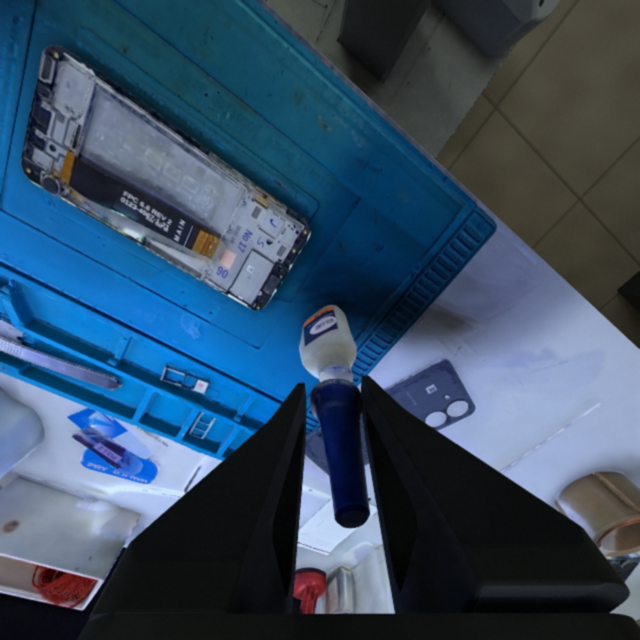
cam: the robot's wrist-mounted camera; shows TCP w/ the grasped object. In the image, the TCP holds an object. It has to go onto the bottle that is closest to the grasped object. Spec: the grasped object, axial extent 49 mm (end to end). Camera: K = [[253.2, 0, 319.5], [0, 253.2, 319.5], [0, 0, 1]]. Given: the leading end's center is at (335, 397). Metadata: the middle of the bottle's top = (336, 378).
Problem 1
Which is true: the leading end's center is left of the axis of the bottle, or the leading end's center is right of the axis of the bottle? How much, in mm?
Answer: 1.6 mm left
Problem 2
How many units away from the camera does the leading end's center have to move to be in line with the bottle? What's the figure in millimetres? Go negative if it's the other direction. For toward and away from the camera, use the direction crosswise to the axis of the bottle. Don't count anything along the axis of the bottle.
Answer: +4.6
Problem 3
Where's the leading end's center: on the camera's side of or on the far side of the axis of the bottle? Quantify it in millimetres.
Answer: 4.6 mm to the camera's side
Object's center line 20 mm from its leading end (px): (340, 434)
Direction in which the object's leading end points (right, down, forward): [-0.05, -0.40, 0.91]
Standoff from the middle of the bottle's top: 19.5 mm
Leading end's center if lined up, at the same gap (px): (339, 404)
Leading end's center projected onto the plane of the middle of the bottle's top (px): (332, 371)
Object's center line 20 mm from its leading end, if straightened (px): (339, 433)
